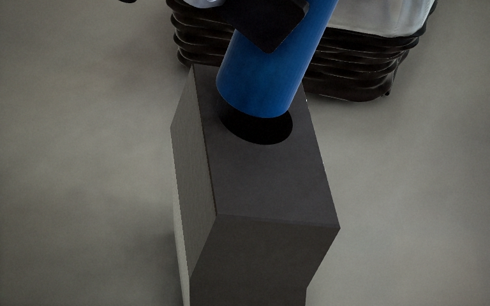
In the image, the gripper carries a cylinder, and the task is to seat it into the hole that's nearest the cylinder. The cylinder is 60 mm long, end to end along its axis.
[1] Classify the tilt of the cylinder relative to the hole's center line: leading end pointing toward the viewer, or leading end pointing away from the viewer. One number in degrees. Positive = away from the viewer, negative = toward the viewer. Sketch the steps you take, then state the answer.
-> If it were straight, the cylinder would be seen about 52° from end-on
It's seen about 56° from end-on
Its back end leans 56 - 52 = 4° away from the viewer, so its leading end points toward the viewer
Answer: -4
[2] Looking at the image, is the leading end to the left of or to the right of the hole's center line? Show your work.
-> Leading end at x=252, y=92, hole at x=254, y=114
Gap along the axis ≈ 9.0 mm
Pushed straight in, it lands at x=245, y=110
Its miss has a component of 10.6 px to the left
Scale that way ≈ 2.7 px/mm
Offset = 10.6 / 2.7 = 3.9 mm
Answer: left
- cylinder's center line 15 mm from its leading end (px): x=266, y=60
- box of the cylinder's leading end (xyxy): [215, 66, 289, 118]
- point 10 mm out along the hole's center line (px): x=263, y=95
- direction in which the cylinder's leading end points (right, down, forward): [-0.32, 0.72, 0.61]
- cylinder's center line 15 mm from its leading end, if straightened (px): x=265, y=61
